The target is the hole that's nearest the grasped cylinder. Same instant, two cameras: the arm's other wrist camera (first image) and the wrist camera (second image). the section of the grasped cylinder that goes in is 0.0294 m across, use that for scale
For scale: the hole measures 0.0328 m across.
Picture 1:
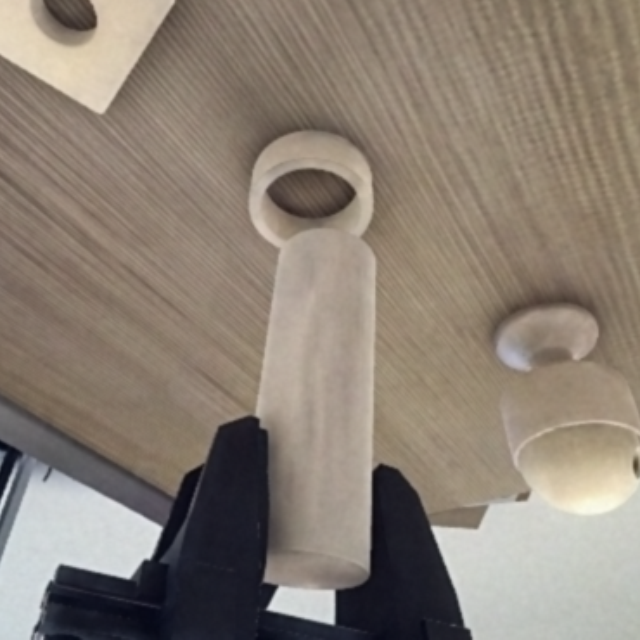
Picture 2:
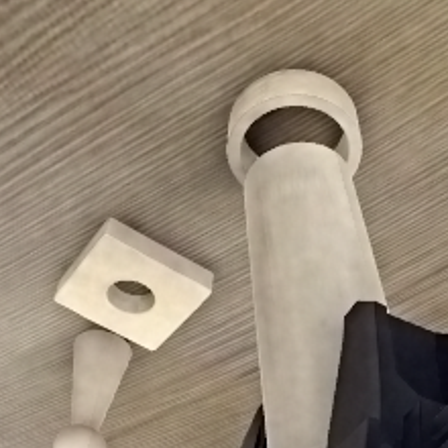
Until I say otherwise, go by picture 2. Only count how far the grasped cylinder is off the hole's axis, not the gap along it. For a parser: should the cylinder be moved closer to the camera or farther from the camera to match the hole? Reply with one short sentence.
It should be moved farther from the camera.
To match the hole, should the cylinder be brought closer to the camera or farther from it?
Farther
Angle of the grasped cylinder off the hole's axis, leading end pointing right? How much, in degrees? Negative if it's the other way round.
-5
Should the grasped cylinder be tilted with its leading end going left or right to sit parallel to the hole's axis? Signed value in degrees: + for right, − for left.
5
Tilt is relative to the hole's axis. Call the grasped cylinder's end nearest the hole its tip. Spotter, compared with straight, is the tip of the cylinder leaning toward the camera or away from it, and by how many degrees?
Toward the camera, 3°
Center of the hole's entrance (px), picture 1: (310, 210)
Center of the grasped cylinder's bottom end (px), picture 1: (327, 260)
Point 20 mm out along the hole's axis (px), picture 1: (308, 251)
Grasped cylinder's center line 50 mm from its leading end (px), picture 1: (315, 407)
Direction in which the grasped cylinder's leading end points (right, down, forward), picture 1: [0.09, -0.78, 0.61]
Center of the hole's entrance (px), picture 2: (294, 152)
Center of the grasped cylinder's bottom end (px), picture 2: (297, 183)
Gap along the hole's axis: 23.2 mm
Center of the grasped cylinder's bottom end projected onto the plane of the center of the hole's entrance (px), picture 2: (295, 137)
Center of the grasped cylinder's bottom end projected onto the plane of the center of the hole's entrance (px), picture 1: (327, 211)
